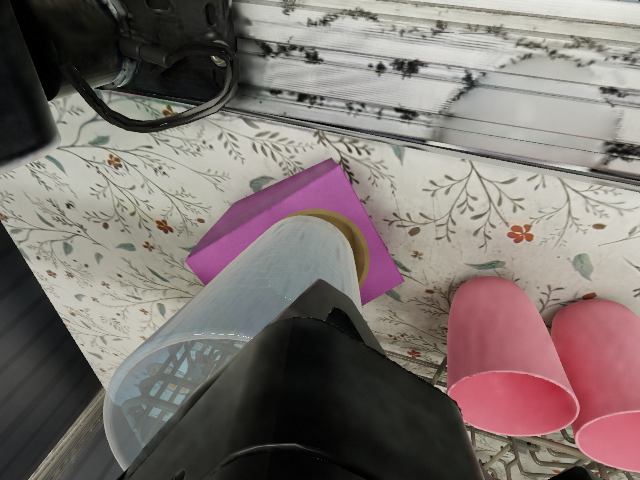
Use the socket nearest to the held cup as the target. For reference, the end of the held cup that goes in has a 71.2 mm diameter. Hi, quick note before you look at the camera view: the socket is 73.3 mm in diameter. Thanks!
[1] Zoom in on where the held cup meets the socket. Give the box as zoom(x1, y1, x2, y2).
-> zoom(150, 110, 400, 360)
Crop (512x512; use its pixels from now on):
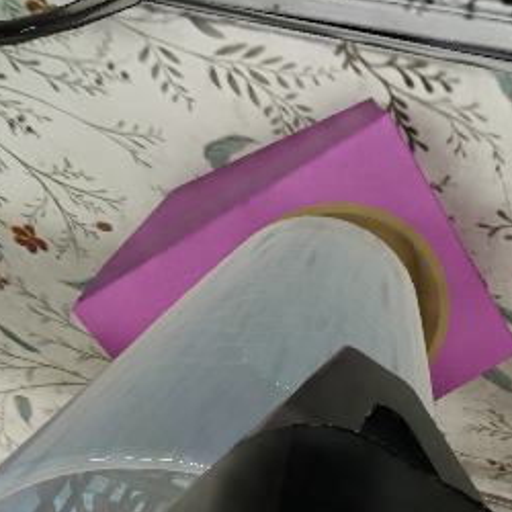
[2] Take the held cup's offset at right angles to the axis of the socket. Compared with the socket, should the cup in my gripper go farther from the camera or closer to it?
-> It should go farther from the camera.
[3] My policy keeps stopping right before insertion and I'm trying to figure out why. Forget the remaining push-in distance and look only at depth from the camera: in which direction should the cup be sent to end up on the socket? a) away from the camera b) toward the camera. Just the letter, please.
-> a
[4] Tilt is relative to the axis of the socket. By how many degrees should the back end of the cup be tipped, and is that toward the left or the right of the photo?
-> 13°, toward the right.
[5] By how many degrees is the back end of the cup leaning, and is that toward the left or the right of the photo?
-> 13°, toward the left.
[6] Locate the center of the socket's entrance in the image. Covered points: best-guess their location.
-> x=337, y=315
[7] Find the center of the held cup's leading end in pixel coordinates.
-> x=317, y=310
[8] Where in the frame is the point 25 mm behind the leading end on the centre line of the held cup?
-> x=305, y=344
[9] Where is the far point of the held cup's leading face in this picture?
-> x=338, y=397
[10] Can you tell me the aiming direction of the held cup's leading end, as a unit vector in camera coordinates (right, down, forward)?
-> [0.10, -0.34, 0.93]
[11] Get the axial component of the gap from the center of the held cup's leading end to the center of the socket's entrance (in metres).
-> 0.008
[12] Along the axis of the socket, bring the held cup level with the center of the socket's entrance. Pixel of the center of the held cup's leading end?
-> x=316, y=302
